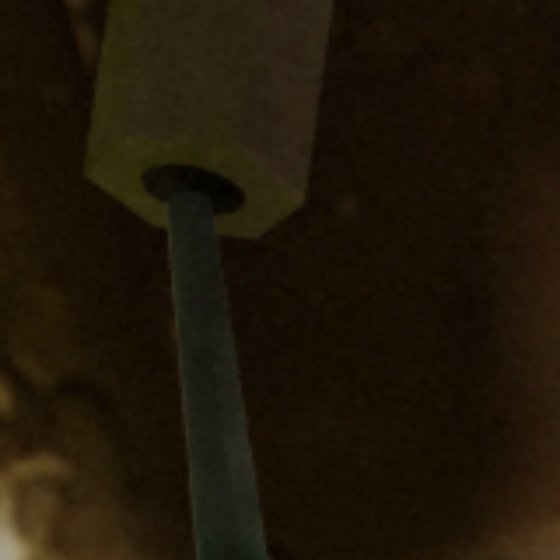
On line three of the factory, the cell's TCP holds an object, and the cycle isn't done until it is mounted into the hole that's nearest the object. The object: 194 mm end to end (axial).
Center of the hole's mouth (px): (193, 190)
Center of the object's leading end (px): (188, 203)
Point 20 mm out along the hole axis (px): (155, 441)
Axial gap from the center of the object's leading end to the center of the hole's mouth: 2.1 mm
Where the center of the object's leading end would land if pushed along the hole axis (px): (192, 177)
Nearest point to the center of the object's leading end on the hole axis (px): (189, 215)

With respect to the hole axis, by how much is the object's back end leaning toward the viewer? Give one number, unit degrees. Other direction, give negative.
+8.5

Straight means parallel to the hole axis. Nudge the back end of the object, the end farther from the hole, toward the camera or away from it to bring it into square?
Away from it

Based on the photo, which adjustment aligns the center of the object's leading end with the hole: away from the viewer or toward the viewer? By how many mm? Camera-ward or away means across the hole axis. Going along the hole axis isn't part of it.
2.1 mm away

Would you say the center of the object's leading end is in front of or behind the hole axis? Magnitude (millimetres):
2.1 mm in front
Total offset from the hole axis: 2.1 mm
